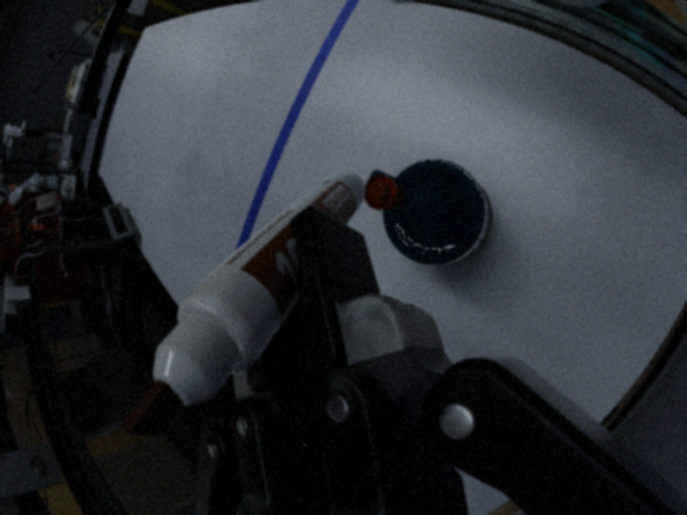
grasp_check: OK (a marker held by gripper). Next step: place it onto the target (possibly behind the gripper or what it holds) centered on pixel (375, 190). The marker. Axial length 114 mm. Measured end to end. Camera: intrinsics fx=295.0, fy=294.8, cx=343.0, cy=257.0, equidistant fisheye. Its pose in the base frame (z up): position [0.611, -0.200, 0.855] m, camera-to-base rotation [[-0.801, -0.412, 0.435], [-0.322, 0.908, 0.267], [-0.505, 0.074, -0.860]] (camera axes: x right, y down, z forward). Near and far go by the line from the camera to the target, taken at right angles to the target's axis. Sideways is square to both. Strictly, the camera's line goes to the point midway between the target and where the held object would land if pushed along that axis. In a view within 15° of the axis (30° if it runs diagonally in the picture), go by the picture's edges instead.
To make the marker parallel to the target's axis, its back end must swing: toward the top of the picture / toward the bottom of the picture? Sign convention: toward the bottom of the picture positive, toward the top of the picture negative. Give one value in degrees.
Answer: -18
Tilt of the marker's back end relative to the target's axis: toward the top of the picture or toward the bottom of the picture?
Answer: Down
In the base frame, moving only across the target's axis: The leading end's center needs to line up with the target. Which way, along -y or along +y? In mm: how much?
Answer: 3.5 mm -y
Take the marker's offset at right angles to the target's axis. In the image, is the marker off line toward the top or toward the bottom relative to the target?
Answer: Toward the bottom
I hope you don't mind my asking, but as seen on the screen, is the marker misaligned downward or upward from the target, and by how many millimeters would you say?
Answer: Downward, 3.4 mm
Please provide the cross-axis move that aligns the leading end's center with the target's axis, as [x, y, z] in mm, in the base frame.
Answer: [-0.9, -3.5, 0.0]
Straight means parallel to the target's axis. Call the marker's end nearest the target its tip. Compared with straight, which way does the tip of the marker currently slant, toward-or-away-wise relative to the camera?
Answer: Away from the camera
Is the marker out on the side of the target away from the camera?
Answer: Yes
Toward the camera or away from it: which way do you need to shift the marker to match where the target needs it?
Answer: Toward
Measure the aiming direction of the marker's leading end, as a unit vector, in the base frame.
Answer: [0.35, -0.29, -0.89]
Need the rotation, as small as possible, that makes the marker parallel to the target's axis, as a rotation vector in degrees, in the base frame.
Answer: [17, 21, 0]
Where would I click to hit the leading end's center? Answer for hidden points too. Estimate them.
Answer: (344, 190)
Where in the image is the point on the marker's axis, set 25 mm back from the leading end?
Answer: (326, 209)
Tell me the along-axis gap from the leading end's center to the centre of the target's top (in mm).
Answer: 27.0
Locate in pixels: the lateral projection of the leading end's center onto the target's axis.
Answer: (349, 182)
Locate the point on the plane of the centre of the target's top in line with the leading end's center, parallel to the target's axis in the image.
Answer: (371, 196)
